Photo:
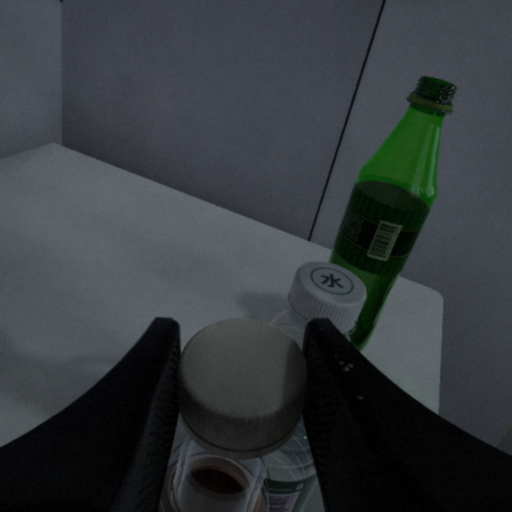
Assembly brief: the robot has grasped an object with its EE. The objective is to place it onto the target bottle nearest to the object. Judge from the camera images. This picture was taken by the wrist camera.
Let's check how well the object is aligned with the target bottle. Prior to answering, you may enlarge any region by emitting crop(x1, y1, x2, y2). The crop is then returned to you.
crop(170, 292, 390, 512)
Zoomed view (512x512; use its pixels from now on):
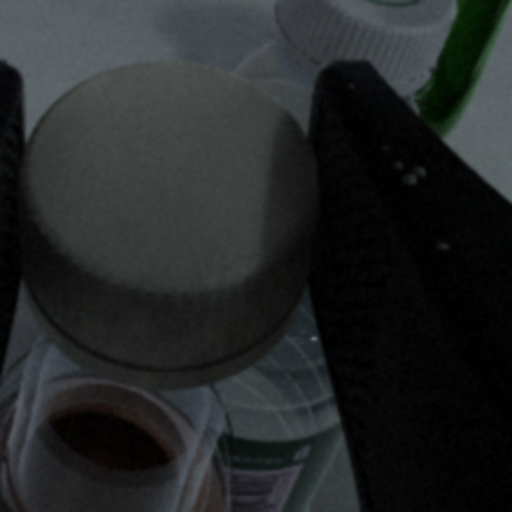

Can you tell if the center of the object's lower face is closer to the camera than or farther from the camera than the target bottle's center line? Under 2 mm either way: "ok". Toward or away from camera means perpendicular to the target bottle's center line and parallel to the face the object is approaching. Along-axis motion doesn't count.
ok

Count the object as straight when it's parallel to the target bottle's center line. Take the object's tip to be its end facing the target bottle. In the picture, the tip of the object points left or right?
right

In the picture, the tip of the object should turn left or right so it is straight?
left

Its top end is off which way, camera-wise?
Toward the camera.

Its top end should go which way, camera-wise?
Away from the camera.
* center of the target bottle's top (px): [126, 386]
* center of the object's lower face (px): [165, 256]
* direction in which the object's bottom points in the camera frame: [-0.05, 0.80, 0.60]
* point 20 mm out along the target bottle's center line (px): [157, 280]

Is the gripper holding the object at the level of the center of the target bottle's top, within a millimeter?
no
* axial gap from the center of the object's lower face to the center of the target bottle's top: 0.0239 m
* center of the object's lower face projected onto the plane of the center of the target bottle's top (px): [127, 385]
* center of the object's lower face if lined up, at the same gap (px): [164, 257]
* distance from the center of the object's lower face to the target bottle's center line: 0.0003 m
